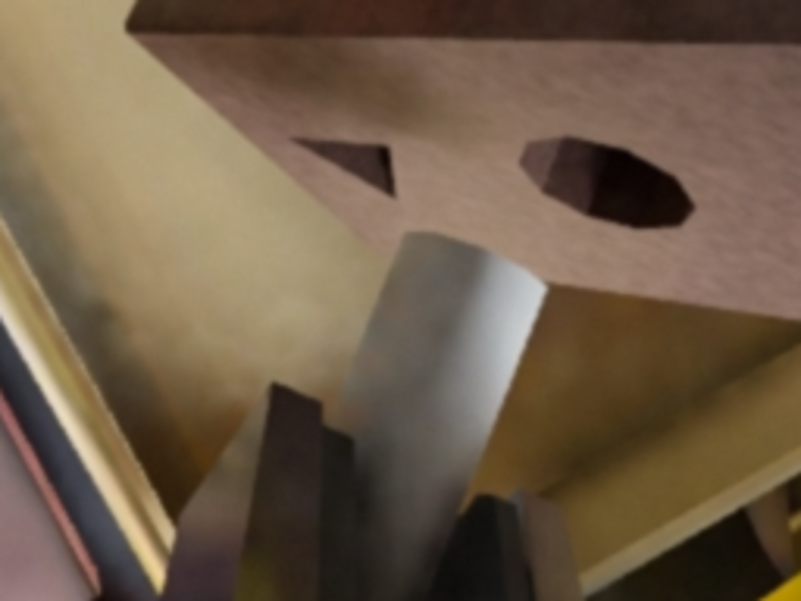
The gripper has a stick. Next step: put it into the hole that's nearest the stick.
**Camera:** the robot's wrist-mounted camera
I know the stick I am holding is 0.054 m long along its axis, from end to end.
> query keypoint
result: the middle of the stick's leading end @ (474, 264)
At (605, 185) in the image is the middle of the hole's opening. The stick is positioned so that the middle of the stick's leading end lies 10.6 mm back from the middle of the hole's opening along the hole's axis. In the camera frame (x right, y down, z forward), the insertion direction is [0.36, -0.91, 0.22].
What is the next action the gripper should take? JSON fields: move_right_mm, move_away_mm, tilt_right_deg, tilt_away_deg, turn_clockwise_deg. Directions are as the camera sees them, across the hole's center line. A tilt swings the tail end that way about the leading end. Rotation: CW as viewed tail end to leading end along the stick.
{"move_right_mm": 7.5, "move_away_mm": 1.2, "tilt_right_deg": 1, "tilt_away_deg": -5, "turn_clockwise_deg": 0}
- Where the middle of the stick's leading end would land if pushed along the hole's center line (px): (520, 147)
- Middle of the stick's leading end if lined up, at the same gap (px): (561, 302)
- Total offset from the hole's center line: 7.6 mm
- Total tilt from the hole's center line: 5°
